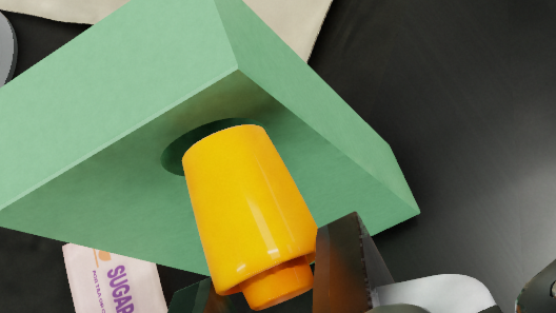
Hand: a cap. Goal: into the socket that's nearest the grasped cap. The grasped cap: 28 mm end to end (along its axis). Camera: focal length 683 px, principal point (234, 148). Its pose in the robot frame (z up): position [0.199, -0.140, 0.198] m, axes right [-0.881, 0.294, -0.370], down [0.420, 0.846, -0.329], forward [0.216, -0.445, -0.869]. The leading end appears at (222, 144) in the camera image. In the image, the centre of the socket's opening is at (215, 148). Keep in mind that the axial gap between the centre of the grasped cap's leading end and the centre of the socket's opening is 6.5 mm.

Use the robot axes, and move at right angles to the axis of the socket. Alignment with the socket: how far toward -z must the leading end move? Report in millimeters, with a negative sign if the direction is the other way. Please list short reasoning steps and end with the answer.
Move to the right ≈ -1.5 mm, along [-0.96, 0.00, -0.26]
Move further from the camera ≈ 13.3 mm, along [0.26, 0.00, -0.96]
z: -1.5 × -0.26 + 13.3 × -0.96 = -12.4 mm
Answer: 12.4
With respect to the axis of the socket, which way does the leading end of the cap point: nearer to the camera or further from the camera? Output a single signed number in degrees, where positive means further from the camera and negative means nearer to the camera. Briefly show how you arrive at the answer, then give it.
If it were straight, the cap would be seen about 63° from end-on
It's seen about 71° from end-on
Its back end leans 71 - 63 = 8° further from the camera, so its leading end points nearer to the camera
Answer: -8
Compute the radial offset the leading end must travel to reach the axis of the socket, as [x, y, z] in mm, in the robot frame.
[5.0, 0.0, -12.5]
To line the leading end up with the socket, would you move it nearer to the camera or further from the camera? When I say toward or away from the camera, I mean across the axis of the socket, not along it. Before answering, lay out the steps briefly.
Leading end at (222, 144), socket at (215, 148)
Gap along the axis ≈ 6.5 mm
Pushed straight in, it lands at (212, 113)
Its miss has a component of 34.8 px nearer to the camera
Scale that way ≈ 2.61 px/mm
Offset = 34.8 / 2.61 = 13.3 mm
Answer: Further
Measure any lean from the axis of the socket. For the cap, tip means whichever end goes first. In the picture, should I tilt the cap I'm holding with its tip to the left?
No
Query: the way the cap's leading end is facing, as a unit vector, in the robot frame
[0.01, -0.99, 0.14]
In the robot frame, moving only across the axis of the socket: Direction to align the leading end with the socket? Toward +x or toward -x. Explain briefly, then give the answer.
Move to the right ≈ -1.5 mm, along [-0.96, 0.00, -0.26]
Move further from the camera ≈ 13.3 mm, along [0.26, 0.00, -0.96]
x: -1.5 × -0.96 + 13.3 × 0.26 = 4.9 mm
Answer: +x
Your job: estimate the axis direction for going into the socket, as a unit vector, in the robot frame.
[0.00, -1.00, 0.00]
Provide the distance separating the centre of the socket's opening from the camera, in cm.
13.1 cm
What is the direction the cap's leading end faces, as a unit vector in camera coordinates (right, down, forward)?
[-0.35, -0.88, 0.32]
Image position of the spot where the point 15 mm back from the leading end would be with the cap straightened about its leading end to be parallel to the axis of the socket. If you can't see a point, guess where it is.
(249, 224)
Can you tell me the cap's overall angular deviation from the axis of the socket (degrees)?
8°
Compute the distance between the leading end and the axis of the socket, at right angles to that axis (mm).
13.4 mm
